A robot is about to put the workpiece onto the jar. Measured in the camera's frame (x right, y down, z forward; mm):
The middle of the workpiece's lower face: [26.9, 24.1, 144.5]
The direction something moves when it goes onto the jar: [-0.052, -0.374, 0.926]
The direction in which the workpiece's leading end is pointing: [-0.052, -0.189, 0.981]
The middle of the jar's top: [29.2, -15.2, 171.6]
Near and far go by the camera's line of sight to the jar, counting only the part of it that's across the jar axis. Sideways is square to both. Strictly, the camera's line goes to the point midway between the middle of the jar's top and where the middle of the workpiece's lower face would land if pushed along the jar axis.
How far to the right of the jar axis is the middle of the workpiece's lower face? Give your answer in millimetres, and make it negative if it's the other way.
-16.7
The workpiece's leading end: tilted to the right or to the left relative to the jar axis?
Left
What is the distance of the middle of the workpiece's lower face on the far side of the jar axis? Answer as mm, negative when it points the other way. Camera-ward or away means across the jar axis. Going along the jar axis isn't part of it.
+20.9
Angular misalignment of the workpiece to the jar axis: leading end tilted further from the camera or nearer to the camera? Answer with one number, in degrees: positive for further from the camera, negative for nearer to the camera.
+10
